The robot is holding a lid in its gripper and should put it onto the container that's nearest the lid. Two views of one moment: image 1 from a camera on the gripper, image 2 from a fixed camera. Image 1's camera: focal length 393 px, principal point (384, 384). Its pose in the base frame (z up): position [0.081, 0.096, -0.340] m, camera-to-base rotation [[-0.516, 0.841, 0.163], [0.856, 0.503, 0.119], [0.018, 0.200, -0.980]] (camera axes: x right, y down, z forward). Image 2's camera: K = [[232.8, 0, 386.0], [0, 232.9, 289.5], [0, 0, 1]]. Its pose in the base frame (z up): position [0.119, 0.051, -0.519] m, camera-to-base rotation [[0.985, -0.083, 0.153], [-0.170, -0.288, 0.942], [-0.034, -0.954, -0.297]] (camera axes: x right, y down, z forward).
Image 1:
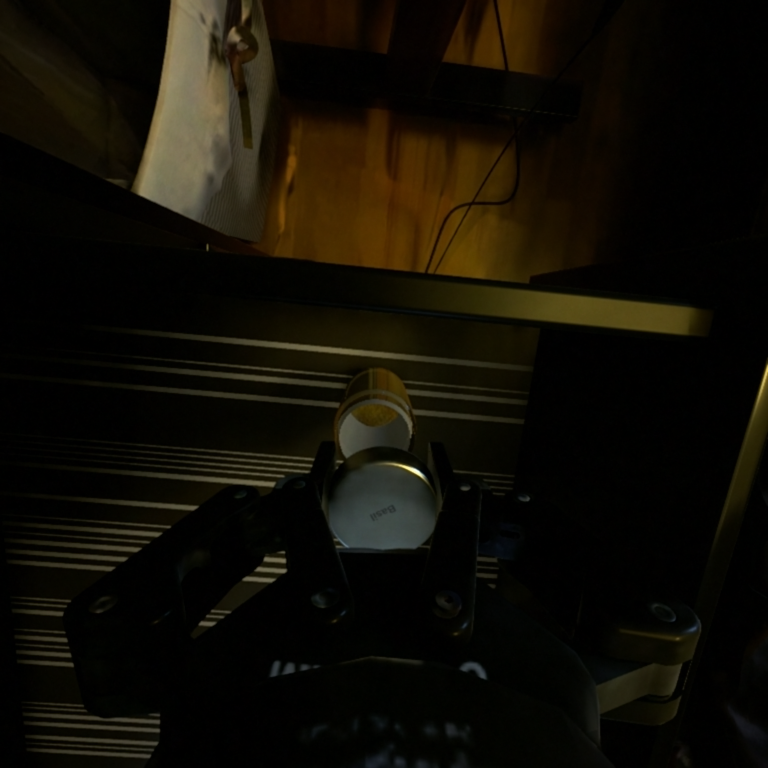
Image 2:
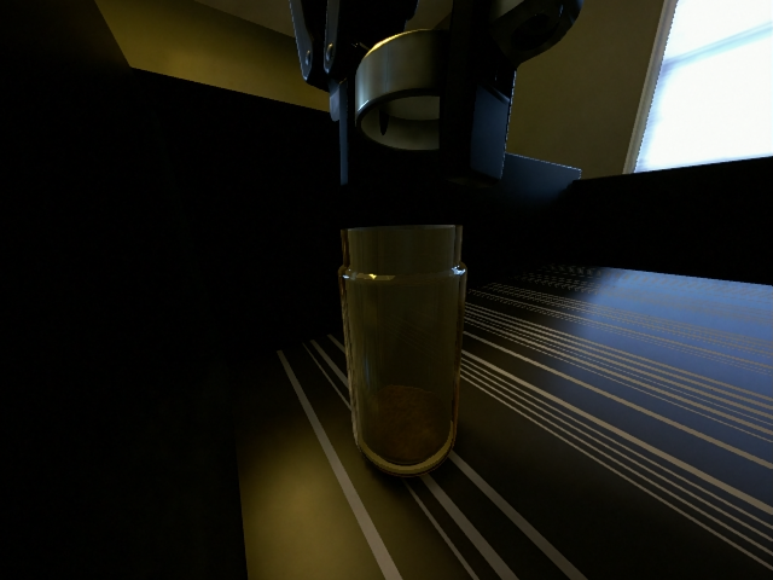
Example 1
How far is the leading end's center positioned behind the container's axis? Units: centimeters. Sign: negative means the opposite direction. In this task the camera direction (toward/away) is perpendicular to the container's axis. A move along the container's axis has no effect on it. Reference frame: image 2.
+1.2

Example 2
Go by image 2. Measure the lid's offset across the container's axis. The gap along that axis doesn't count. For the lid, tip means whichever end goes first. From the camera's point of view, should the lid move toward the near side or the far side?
Toward the near side.

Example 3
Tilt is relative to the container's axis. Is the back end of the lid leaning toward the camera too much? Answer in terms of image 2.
No

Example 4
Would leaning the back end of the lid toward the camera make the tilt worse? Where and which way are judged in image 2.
No
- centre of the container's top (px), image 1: (374, 430)
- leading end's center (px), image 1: (382, 493)
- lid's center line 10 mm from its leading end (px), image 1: (382, 507)
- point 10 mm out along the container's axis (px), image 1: (374, 437)
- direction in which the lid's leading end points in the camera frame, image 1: [-0.02, -0.30, 0.95]
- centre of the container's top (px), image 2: (401, 261)
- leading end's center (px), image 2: (421, 130)
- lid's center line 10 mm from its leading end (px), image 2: (423, 96)
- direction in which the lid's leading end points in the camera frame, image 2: [-0.04, 0.97, 0.23]
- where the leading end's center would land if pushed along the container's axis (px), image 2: (420, 255)
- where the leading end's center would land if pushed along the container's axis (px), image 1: (381, 455)
